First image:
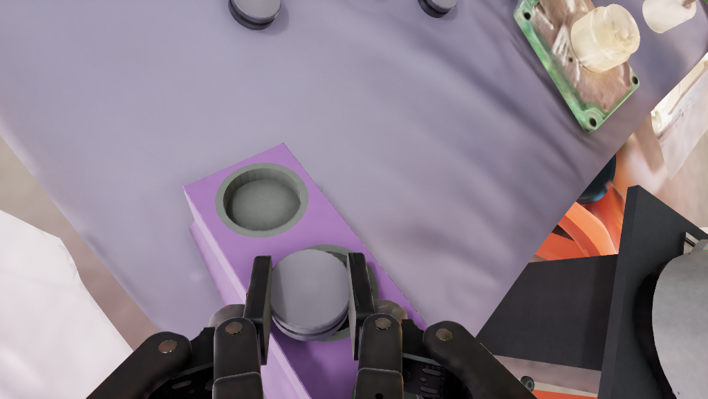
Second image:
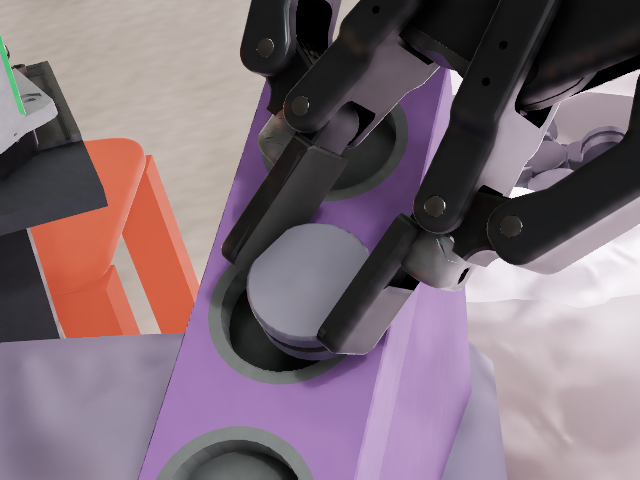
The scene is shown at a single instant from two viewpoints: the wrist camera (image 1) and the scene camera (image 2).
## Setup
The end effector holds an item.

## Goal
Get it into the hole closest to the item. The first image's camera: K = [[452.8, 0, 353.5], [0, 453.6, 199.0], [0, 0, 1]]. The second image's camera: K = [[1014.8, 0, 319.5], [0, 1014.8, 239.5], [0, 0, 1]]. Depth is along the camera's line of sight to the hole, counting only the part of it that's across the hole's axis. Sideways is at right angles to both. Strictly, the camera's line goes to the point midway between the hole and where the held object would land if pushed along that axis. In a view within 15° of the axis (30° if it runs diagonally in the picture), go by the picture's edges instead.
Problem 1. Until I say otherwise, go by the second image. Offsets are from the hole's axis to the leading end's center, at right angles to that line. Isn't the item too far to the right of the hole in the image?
Yes

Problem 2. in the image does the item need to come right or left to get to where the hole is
left

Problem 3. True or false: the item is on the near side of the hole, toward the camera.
True
